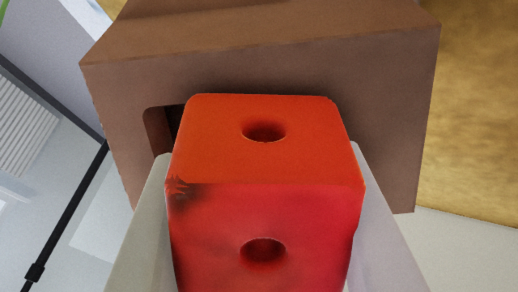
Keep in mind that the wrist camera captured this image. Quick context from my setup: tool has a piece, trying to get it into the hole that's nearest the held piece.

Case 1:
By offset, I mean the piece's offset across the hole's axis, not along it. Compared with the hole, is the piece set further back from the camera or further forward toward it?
Further forward
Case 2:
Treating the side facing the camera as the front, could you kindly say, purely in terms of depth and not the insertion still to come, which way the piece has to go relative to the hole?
Toward the back
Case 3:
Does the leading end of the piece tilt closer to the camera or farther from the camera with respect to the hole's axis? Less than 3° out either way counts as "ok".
ok
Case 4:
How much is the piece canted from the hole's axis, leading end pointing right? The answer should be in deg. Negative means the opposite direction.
0
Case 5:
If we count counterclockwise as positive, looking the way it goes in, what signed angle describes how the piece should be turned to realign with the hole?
8°
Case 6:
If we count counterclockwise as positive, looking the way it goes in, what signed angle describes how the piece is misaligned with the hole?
-8°
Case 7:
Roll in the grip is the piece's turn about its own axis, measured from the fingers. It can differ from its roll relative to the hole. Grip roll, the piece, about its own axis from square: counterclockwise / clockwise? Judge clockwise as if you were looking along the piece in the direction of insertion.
clockwise
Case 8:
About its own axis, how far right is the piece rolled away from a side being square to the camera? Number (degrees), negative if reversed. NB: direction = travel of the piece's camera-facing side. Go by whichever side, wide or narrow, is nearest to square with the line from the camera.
4
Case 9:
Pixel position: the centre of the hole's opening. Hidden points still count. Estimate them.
(220, 159)
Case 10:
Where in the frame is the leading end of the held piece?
(259, 151)
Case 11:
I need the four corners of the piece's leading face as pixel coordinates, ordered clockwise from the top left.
(188, 89), (333, 93), (317, 203), (195, 201)
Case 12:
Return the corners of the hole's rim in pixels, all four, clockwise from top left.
(139, 108), (281, 93), (290, 202), (170, 213)
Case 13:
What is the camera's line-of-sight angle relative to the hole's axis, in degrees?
36
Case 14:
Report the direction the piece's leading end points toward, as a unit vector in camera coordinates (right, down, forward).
[-0.02, -0.55, 0.84]
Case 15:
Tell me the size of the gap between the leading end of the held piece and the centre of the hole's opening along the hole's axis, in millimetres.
4.4
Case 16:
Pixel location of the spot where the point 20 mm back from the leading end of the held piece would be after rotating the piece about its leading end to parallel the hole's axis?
(261, 206)
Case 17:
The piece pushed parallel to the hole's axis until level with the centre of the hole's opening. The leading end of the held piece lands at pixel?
(258, 142)
